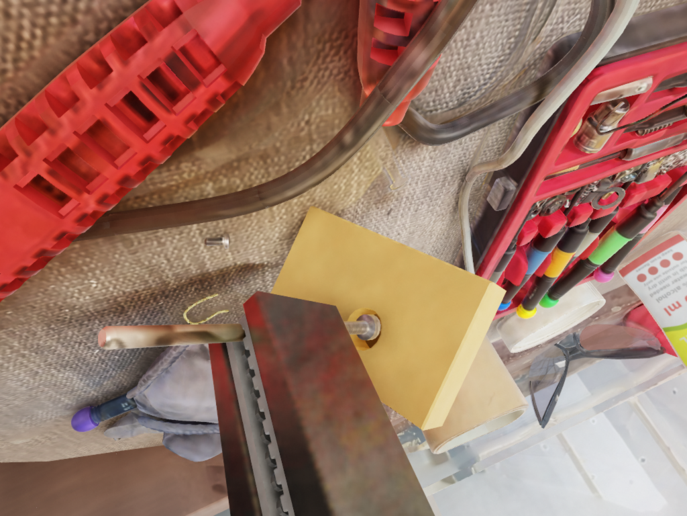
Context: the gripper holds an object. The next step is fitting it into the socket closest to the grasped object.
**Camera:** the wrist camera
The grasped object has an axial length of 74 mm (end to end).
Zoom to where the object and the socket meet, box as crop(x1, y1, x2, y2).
crop(300, 240, 440, 380)
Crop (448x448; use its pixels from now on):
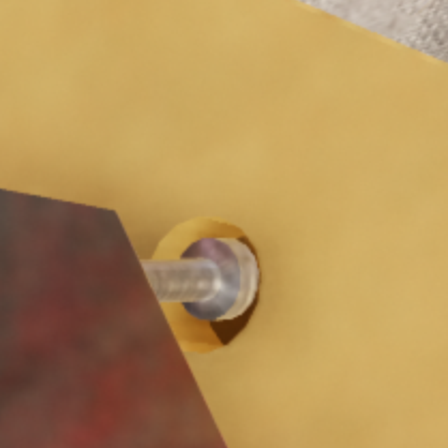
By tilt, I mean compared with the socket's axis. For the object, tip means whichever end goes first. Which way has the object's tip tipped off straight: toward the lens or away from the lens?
Toward the lens, by 4°.
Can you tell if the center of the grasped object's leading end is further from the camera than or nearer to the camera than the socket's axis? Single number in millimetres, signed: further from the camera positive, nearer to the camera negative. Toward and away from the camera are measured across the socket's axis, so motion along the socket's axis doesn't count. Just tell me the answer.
-6.5
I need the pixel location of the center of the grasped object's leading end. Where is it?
(231, 278)
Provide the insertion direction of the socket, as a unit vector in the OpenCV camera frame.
[0.54, 0.22, 0.82]
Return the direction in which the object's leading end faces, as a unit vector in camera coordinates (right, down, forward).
[0.62, 0.10, 0.78]
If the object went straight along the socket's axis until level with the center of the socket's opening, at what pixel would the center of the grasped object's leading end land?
(264, 284)
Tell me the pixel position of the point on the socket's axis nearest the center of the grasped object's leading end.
(168, 278)
